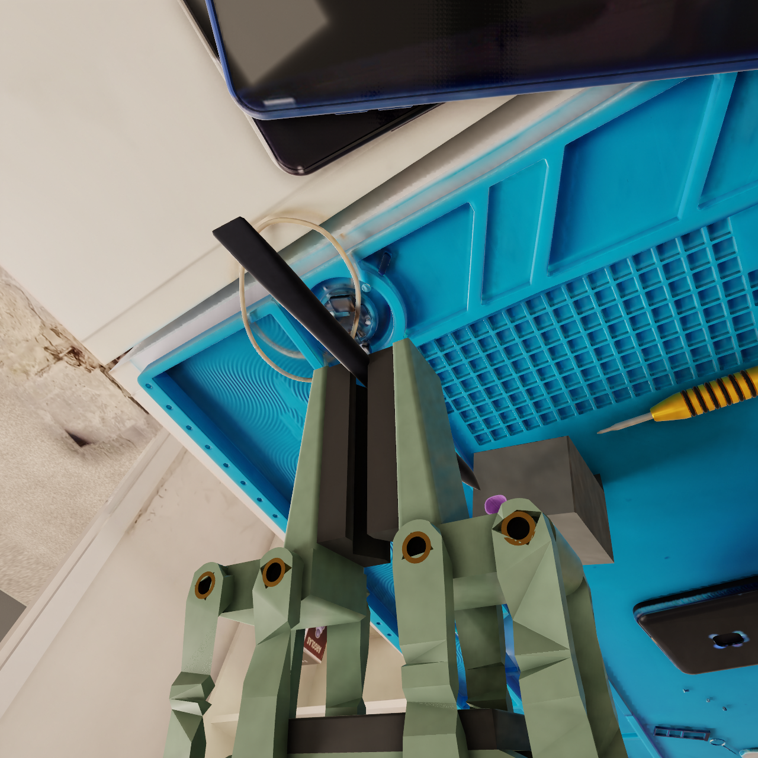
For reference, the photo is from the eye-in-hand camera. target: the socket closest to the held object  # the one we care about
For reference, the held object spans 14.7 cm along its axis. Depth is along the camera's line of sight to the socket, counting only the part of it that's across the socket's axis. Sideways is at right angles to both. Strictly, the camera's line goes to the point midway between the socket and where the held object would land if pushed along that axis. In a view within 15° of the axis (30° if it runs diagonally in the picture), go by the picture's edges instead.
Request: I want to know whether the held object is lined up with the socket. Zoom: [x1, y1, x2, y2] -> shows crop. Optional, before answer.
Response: [420, 440, 520, 540]
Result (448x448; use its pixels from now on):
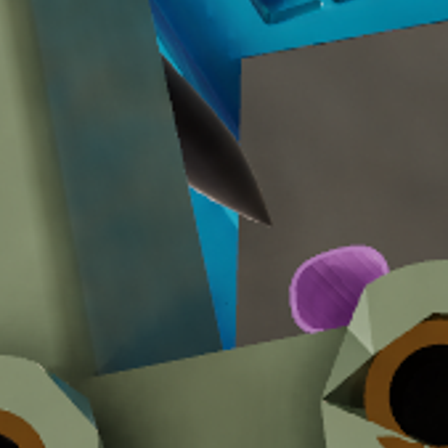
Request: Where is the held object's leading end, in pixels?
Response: (269, 224)
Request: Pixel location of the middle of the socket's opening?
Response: (339, 290)
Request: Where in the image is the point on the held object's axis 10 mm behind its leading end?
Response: (230, 182)
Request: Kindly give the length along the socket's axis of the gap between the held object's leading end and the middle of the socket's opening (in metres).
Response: 0.011
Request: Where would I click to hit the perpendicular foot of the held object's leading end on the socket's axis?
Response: (291, 240)
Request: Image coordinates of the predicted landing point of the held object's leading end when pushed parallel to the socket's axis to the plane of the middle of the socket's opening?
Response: (318, 273)
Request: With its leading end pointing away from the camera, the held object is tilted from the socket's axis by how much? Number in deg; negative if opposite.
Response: 6
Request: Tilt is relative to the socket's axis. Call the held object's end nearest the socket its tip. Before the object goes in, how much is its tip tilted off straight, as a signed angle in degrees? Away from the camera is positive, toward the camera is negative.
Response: +6°
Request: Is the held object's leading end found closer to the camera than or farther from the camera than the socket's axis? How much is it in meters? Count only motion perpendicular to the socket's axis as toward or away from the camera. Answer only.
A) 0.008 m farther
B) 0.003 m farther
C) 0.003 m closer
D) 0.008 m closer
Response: B
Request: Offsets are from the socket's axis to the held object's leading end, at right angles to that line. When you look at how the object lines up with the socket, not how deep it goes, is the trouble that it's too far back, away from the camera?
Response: Yes
